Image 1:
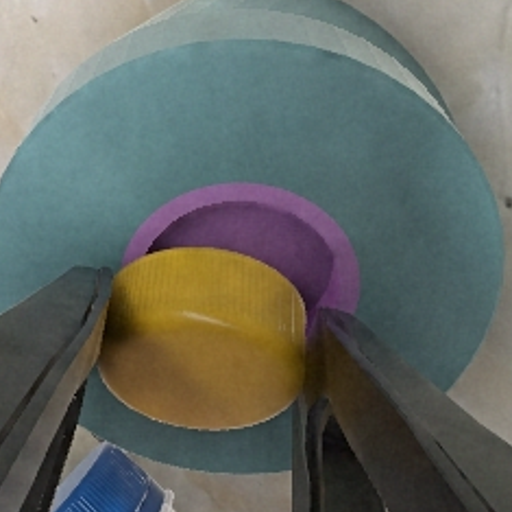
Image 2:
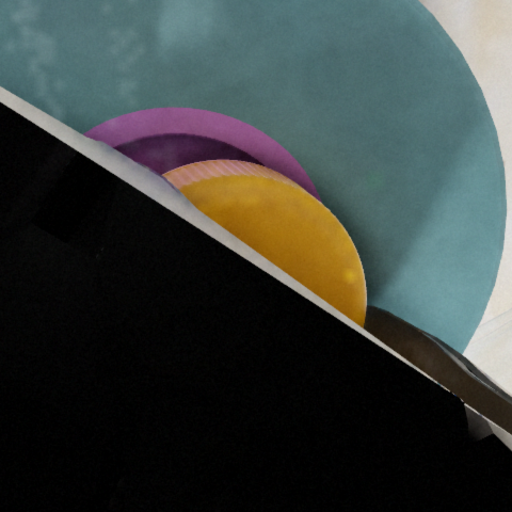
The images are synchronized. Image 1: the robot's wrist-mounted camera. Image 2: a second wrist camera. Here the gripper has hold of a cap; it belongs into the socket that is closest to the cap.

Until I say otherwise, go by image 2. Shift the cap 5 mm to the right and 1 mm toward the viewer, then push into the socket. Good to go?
No. That move goes the wrong way. Tilt the cap's rear end 9 deg to the left and 14 deg away from the viewer, pivoting on its leading end. Shift the cap 5 mm to the left and 1 mm toward the viewer. Then slide it straight in.
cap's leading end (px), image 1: [204, 312]
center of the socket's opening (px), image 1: [238, 288]
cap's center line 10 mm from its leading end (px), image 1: [199, 373]
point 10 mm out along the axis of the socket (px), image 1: [240, 331]
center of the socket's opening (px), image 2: [177, 254]
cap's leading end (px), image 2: [220, 286]
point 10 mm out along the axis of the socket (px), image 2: [174, 296]
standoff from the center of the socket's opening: 5 mm
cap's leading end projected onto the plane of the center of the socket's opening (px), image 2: [219, 265]
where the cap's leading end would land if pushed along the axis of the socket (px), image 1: [204, 291]
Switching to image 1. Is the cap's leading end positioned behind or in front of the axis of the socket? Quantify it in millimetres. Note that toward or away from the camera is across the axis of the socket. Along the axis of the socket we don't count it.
behind, 1 mm
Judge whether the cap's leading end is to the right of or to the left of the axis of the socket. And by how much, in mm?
left, 5 mm
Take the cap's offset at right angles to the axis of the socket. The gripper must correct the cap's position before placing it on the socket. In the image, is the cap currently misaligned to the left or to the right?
To the left
